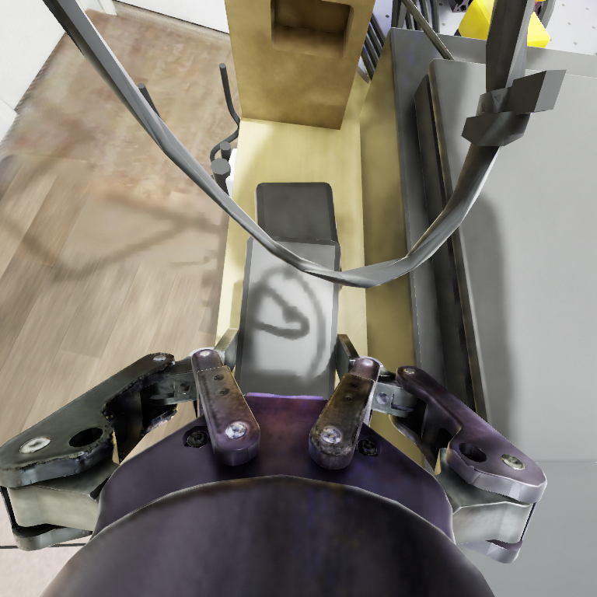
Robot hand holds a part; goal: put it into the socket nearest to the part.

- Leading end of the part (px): (294, 244)
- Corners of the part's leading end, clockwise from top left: (248, 232), (340, 239), (332, 253), (255, 248)
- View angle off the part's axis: 70°
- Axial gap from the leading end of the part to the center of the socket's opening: 184.3 mm
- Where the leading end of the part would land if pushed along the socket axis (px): (308, 57)

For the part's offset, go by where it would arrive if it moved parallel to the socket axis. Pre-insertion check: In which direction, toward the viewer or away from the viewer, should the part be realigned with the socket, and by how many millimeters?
Toward the viewer, 19.2 mm

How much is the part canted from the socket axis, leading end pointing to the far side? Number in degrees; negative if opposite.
-5

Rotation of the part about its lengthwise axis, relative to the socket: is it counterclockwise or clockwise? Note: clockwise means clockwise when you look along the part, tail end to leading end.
Counterclockwise

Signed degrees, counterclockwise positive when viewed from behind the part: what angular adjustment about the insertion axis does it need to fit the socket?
-2
